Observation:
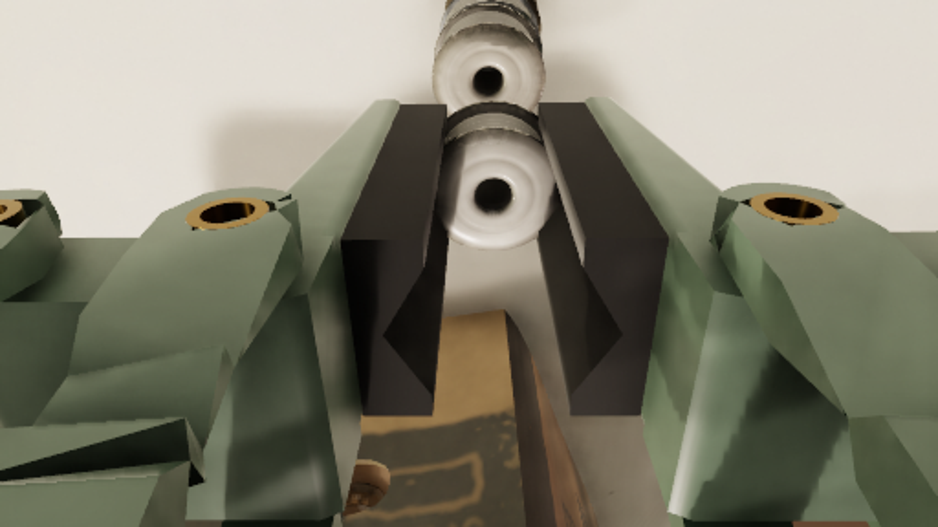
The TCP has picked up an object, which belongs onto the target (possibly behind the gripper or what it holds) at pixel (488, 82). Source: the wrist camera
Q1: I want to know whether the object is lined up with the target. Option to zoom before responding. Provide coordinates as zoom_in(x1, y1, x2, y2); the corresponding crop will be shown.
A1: zoom_in(320, 0, 610, 290)
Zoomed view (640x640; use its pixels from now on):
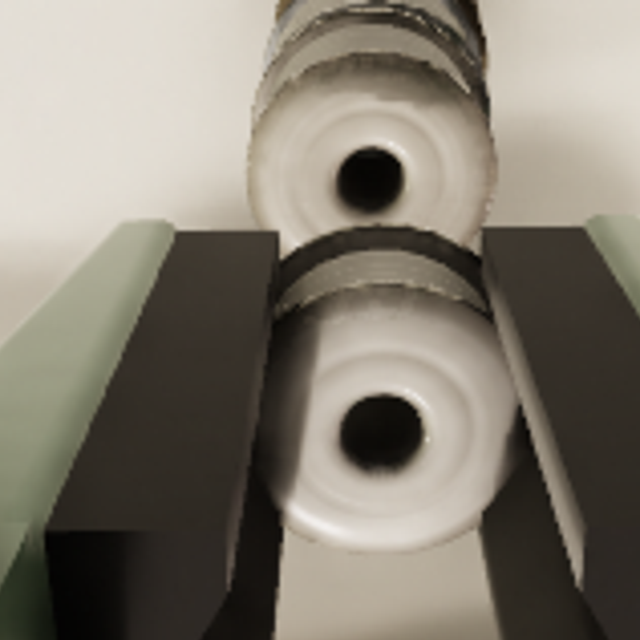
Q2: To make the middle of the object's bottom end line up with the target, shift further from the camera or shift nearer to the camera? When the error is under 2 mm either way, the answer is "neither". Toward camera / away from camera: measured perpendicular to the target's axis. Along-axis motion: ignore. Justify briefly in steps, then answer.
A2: Leading end at [379, 355], target at [371, 182]
Gap along the axis ≈ 21.5 mm
Pushed straight on, it lands at [373, 227]
Its miss has a component of 44.9 px further from the camera
Scale that way ≈ 10.64 px/mm
Offset = 44.9 / 10.64 = 4.2 mm
Final answer: nearer
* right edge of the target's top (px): [499, 175]
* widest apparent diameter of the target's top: 252 px
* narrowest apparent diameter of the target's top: 240 px
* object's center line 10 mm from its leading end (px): [381, 421]
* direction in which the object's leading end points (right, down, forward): [0.01, -0.60, 0.80]
